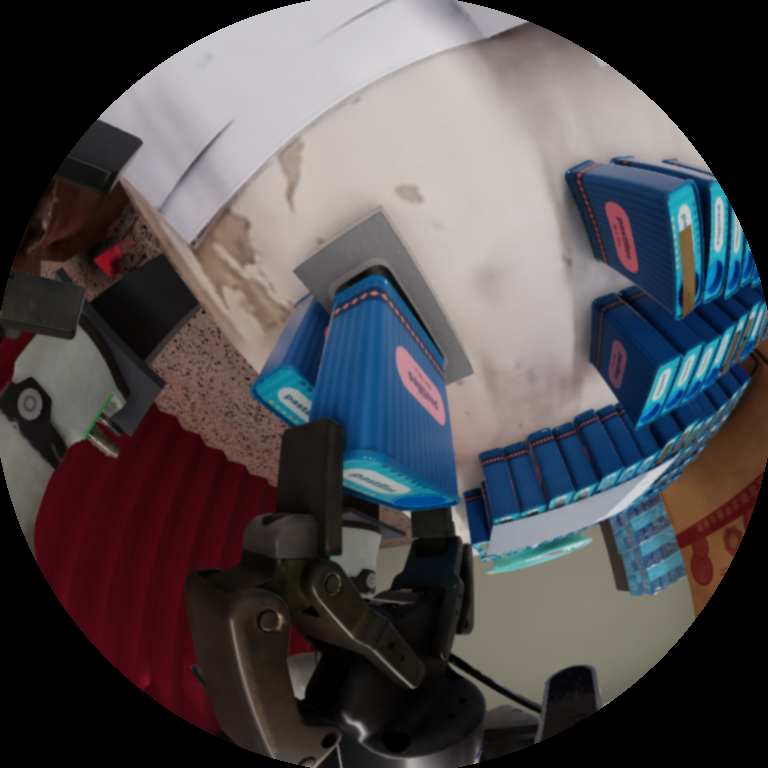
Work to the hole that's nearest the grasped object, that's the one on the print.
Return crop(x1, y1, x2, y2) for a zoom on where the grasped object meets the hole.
crop(210, 230, 590, 610)
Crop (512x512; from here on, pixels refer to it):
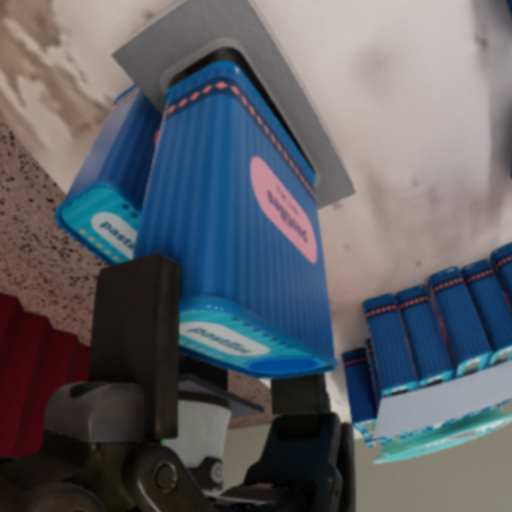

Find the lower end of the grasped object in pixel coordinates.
[248, 140]

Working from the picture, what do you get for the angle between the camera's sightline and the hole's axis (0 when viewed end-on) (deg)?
32°

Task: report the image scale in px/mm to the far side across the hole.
1.8

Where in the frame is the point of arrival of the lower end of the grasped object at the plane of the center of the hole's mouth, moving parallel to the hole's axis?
[247, 132]

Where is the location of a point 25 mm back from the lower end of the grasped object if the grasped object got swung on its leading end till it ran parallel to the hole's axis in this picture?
[250, 175]

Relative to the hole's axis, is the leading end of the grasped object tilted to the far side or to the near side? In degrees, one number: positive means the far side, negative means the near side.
-10

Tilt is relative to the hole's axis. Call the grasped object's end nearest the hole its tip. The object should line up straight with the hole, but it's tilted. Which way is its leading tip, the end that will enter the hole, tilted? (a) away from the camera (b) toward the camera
b

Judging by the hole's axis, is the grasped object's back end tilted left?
yes

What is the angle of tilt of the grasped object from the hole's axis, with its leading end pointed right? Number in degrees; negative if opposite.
2

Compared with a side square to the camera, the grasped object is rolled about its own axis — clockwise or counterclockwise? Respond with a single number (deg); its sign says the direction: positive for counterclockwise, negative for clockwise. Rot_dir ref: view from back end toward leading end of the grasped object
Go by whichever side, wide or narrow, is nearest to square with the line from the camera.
31
